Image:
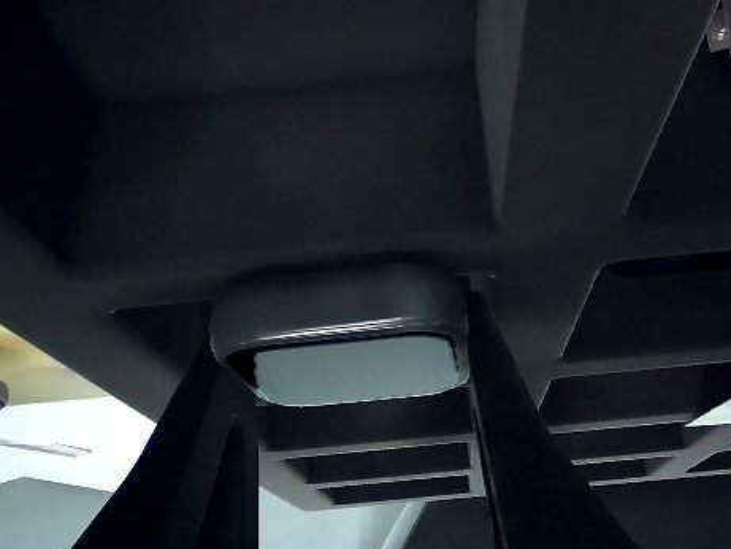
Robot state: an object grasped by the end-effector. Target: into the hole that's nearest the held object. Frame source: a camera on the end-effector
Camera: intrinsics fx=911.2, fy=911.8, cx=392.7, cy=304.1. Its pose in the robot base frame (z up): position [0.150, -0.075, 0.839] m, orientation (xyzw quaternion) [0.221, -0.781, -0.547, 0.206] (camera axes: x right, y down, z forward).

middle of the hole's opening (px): [323, 345]
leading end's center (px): [348, 306]
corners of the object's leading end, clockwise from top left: [211, 275], [446, 250], [456, 330], [275, 348]
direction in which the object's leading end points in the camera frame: [-0.07, -0.95, 0.31]
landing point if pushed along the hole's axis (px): [348, 300]
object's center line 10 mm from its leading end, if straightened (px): [352, 366]
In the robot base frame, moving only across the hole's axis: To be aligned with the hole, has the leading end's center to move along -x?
yes
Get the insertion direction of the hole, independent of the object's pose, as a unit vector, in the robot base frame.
[0.00, 0.00, -1.00]
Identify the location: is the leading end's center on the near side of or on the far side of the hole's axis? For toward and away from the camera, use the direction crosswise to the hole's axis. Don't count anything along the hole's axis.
near side
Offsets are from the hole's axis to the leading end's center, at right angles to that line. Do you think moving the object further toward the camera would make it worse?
Yes
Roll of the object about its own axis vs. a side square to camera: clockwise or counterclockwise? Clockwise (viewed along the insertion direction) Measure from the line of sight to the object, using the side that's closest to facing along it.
counterclockwise
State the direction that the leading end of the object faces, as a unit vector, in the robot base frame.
[0.00, -0.01, -1.00]
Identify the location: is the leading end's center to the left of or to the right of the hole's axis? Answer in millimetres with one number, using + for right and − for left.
+4.7
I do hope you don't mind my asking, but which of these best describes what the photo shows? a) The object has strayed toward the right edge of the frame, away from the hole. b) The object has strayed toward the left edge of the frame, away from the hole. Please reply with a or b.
a
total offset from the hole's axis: 25.2 mm
